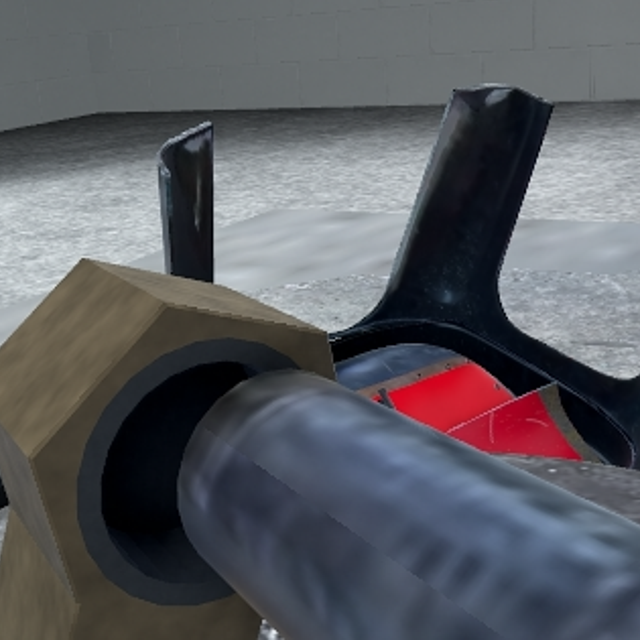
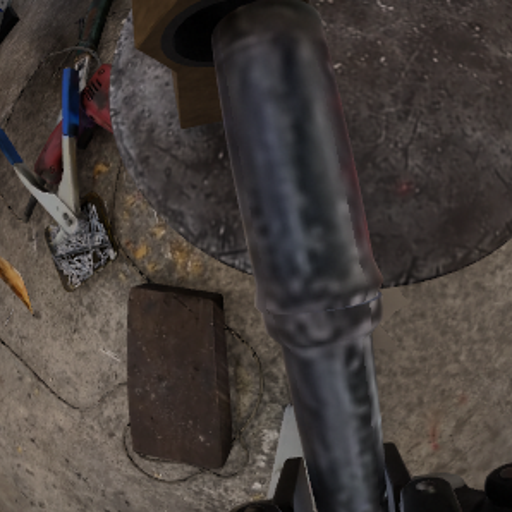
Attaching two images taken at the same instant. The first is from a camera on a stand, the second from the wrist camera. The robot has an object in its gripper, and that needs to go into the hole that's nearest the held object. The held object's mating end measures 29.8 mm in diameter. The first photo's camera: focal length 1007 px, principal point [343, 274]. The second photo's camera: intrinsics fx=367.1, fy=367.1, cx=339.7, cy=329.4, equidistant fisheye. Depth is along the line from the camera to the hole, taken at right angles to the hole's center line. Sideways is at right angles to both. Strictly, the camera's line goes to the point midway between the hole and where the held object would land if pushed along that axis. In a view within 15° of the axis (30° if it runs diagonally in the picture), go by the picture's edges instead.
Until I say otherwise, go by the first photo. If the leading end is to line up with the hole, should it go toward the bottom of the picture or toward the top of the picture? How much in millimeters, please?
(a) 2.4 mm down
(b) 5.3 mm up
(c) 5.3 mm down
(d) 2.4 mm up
c

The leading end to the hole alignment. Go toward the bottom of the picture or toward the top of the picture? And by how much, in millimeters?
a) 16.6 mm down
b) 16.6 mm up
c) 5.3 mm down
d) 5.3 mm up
c

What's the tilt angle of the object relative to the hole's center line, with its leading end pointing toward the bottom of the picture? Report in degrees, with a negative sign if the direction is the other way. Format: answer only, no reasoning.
1.0

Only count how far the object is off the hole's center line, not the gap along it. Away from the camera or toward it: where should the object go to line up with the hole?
Toward it

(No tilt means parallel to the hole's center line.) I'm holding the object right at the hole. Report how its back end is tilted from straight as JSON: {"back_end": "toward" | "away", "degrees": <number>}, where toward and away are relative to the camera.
{"back_end": "toward", "degrees": 2.4}

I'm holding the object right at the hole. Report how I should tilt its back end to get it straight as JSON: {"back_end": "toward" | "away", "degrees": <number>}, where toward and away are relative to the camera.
{"back_end": "away", "degrees": 2.4}
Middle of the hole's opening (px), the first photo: [212, 474]
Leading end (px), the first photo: [277, 474]
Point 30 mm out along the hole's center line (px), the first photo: [325, 568]
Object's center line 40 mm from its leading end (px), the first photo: [449, 592]
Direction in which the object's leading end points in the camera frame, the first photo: [-0.51, -0.14, 0.85]
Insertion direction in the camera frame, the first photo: [-0.52, -0.18, 0.83]
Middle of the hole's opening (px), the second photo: [230, 33]
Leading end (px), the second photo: [266, 31]
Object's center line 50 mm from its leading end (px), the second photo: [302, 201]
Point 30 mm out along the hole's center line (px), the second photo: [250, 129]
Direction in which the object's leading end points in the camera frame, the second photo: [-0.20, -0.95, -0.23]
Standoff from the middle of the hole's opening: 1.2 mm
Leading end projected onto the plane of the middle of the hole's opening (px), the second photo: [265, 28]
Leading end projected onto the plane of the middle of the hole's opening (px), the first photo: [273, 471]

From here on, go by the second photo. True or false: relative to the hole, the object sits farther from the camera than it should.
True

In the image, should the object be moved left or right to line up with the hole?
Left
